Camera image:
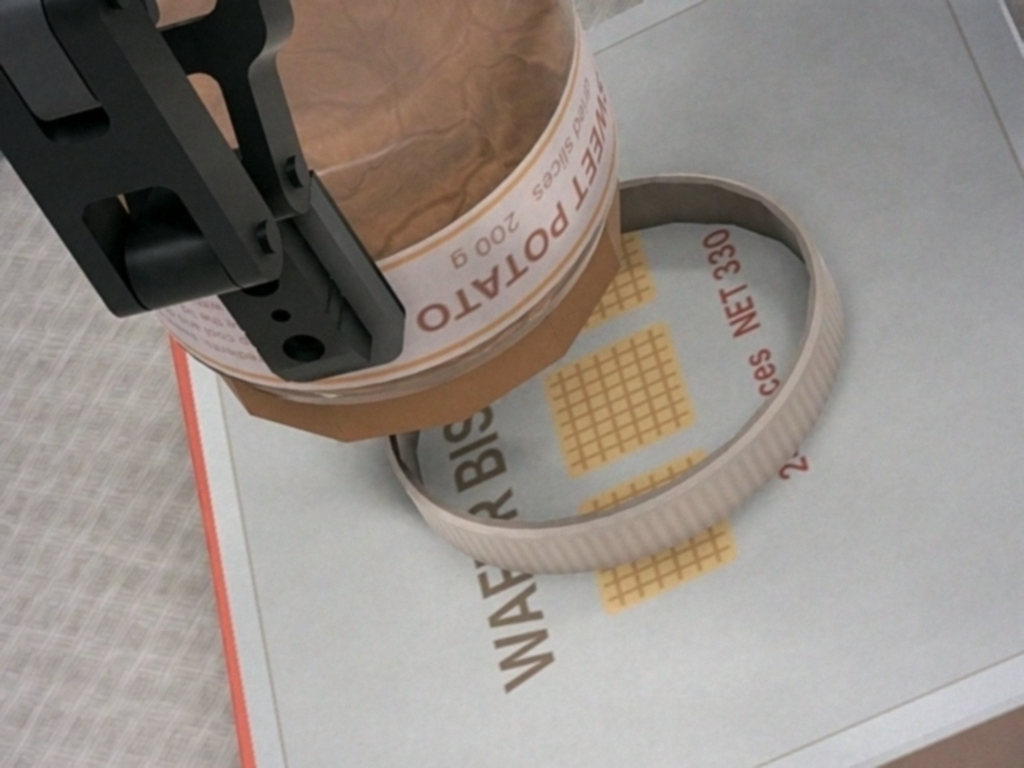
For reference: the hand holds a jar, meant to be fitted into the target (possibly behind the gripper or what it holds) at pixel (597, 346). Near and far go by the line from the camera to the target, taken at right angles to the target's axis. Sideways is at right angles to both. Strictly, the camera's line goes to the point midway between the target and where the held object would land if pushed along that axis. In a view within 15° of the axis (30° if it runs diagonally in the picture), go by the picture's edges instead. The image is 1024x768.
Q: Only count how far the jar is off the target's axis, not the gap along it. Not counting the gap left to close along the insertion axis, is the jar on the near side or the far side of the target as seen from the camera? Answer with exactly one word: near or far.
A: far
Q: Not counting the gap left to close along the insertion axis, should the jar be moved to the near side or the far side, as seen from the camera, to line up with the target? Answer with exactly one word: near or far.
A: near
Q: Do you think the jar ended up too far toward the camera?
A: No
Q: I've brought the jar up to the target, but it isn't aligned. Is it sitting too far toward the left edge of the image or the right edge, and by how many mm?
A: The left edge, 20.4 mm
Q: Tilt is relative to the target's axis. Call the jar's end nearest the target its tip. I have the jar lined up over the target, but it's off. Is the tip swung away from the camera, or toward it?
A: Away from the camera.
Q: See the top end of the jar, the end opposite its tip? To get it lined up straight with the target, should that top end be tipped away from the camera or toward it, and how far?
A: Away from the camera, 7 degrees.
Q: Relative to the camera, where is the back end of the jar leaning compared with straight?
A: Toward the camera
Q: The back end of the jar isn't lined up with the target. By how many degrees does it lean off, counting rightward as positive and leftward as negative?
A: +5°
